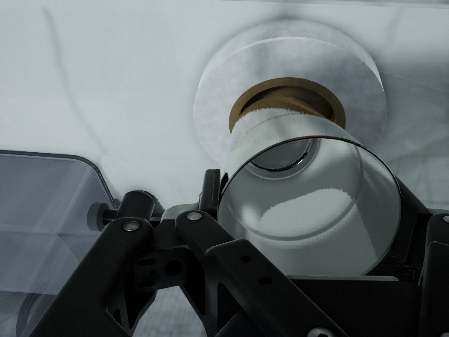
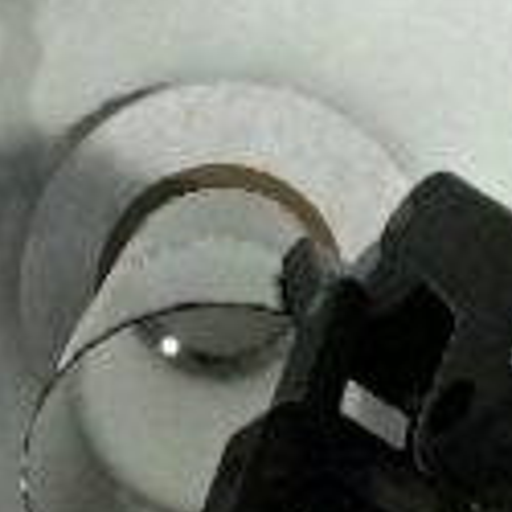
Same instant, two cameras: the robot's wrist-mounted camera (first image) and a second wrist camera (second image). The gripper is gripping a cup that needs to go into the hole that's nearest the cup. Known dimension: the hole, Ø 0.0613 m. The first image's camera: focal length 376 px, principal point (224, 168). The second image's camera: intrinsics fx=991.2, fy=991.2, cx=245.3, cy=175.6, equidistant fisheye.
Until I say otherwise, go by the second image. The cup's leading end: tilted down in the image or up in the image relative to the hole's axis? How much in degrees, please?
Up, 20°
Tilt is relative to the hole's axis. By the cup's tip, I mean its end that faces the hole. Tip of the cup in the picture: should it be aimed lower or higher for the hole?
lower
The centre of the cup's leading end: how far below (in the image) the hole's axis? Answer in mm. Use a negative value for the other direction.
-4.0
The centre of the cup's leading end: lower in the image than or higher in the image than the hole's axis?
Higher
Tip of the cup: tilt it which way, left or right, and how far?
14° to the right
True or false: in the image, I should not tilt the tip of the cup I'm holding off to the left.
True
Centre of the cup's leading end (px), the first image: (275, 137)
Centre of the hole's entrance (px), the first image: (285, 126)
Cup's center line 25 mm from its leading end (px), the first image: (281, 151)
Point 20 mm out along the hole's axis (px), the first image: (285, 148)
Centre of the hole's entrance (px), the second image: (217, 296)
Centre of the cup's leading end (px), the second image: (222, 283)
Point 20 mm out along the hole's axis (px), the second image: (197, 299)
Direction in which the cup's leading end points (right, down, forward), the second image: [-0.03, -0.26, 0.96]
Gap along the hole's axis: 12.7 mm
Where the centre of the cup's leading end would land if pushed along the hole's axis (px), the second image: (233, 281)
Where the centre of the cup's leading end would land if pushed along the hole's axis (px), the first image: (276, 124)
